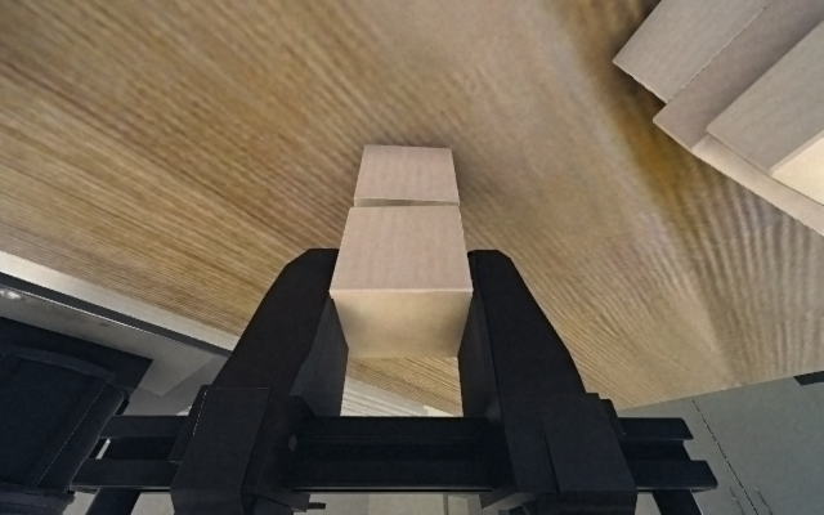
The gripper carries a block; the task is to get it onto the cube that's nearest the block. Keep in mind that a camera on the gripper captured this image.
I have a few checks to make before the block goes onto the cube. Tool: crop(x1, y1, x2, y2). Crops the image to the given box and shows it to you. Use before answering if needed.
crop(290, 90, 550, 350)
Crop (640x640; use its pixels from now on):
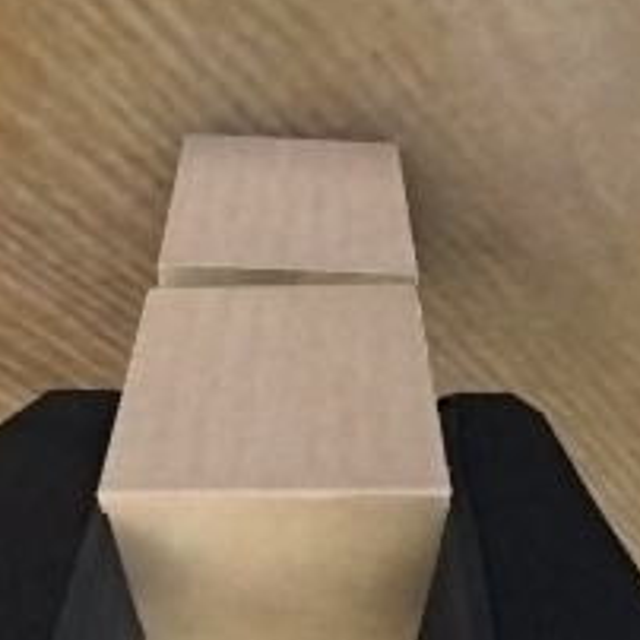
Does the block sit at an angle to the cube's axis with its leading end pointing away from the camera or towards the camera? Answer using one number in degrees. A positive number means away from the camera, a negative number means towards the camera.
+1.1
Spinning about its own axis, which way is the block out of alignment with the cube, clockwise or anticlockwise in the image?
It's out anticlockwise.
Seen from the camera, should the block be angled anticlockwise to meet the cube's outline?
No
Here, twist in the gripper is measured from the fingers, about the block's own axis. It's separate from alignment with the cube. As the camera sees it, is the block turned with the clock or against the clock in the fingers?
against
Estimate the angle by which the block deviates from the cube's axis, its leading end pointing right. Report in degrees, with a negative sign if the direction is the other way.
-0.5
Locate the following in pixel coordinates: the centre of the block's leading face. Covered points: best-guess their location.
[286, 378]
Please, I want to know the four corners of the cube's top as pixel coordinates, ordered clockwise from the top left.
[155, 263], [421, 274], [387, 444], [176, 437]
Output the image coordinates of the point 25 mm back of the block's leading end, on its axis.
[282, 554]
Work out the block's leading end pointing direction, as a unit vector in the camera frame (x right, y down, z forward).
[0.00, -0.73, 0.69]
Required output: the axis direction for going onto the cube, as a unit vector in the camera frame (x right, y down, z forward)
[0.01, -0.74, 0.67]
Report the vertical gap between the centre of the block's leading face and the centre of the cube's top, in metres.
0.0043 m
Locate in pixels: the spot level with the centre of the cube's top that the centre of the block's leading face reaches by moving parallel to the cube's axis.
[286, 354]
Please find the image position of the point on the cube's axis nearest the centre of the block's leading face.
[284, 388]
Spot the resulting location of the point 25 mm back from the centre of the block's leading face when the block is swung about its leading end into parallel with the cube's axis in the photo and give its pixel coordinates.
[279, 556]
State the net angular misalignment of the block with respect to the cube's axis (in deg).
1.2°
